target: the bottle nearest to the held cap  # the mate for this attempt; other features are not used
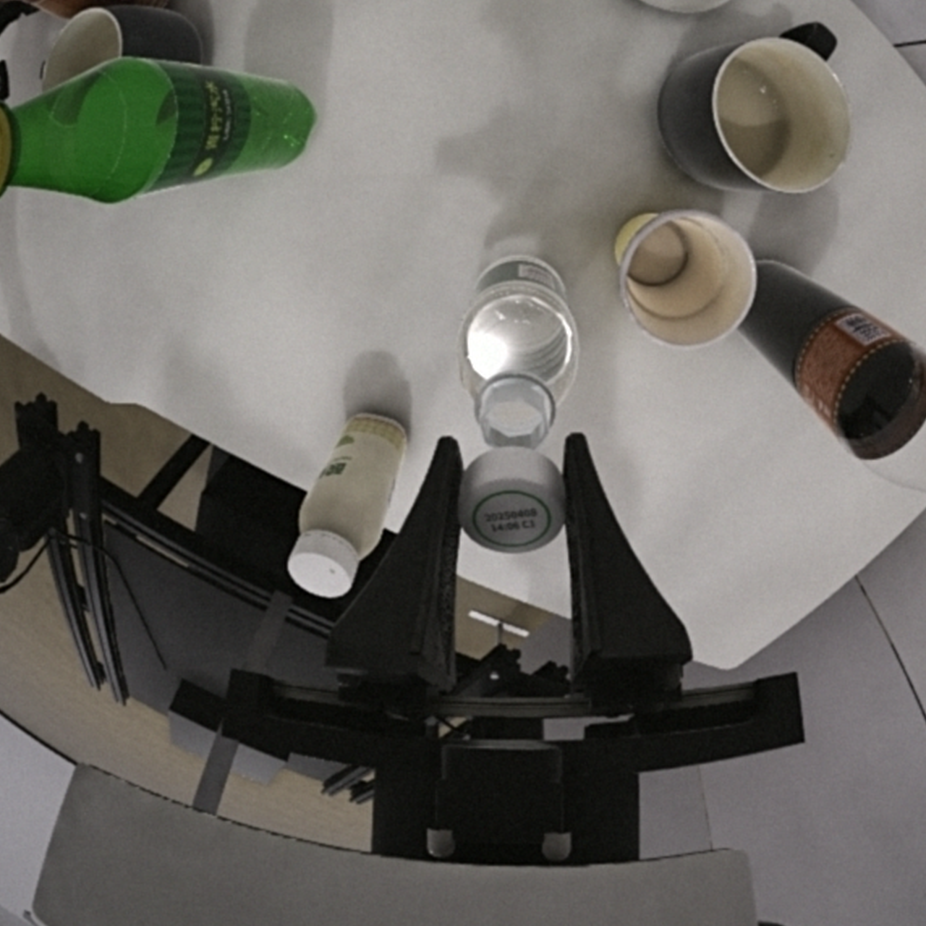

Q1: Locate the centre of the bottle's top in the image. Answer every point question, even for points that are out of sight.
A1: (514, 428)

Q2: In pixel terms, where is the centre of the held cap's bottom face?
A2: (512, 487)

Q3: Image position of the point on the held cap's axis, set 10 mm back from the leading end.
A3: (511, 509)

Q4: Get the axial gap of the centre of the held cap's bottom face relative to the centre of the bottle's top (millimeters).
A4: 34.2 mm

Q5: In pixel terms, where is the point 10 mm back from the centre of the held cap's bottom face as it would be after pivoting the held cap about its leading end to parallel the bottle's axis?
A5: (511, 508)

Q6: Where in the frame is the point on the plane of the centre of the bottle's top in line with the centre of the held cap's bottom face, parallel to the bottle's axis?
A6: (514, 428)

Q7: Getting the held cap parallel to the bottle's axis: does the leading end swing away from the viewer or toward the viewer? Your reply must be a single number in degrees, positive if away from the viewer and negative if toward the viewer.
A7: +3

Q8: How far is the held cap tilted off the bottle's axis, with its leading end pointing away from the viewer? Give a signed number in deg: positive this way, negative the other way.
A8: -3
